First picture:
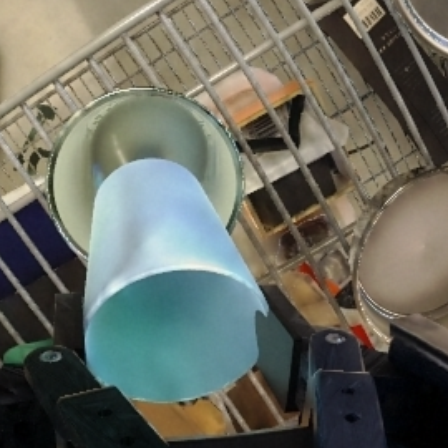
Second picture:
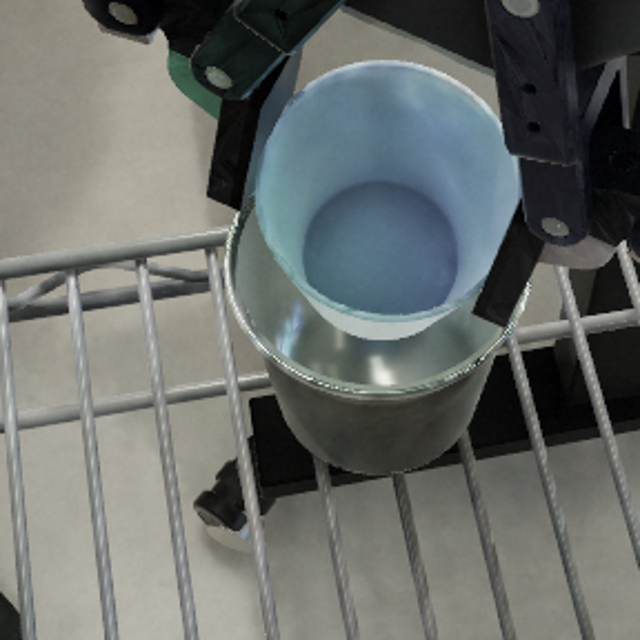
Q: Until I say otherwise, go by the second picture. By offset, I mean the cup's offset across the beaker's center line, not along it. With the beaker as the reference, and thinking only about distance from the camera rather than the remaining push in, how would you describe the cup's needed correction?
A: Further from the camera
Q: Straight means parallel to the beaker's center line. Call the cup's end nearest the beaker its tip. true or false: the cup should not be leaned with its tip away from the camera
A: true
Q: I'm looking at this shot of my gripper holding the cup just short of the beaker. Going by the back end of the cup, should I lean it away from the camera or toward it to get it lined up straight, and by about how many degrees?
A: Away from the camera, 18°
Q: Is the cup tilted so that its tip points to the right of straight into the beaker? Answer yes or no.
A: no
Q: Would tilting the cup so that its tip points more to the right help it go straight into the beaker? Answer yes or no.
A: yes
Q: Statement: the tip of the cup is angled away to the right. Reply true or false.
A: false
